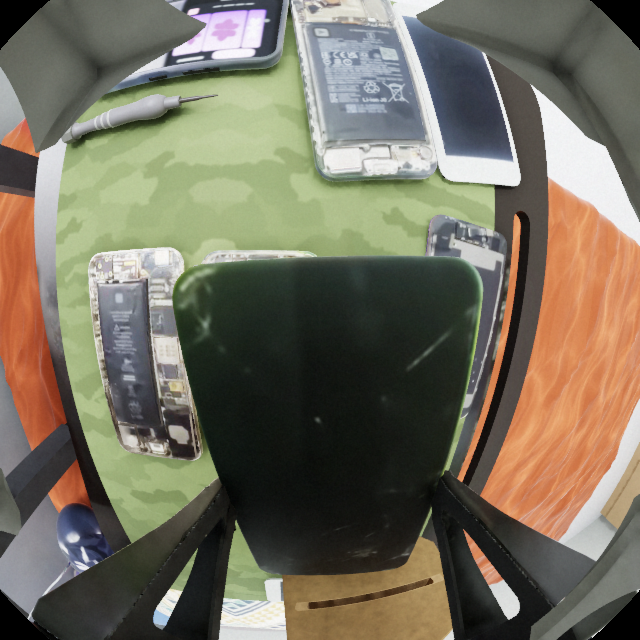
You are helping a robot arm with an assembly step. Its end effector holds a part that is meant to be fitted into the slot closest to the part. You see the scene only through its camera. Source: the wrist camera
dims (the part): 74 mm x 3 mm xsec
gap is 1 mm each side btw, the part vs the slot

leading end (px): [333, 573]
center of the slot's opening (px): [373, 596]
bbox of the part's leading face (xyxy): [269, 566, 397, 576]
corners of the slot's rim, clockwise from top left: [307, 602], [431, 576], [434, 582], [308, 609]
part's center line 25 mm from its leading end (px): [333, 555]
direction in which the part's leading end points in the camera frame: [0.03, 0.95, 0.31]
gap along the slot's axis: 29.8 mm
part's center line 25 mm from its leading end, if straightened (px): [334, 550]
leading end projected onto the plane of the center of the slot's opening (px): [332, 593]
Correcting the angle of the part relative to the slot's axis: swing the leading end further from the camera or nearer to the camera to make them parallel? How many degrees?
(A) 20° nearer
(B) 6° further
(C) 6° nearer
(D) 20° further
C
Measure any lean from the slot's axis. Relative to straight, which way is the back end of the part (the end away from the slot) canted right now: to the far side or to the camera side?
Camera side
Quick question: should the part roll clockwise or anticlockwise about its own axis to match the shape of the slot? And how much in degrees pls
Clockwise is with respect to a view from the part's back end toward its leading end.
7° anticlockwise
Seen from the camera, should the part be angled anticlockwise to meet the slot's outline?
Yes
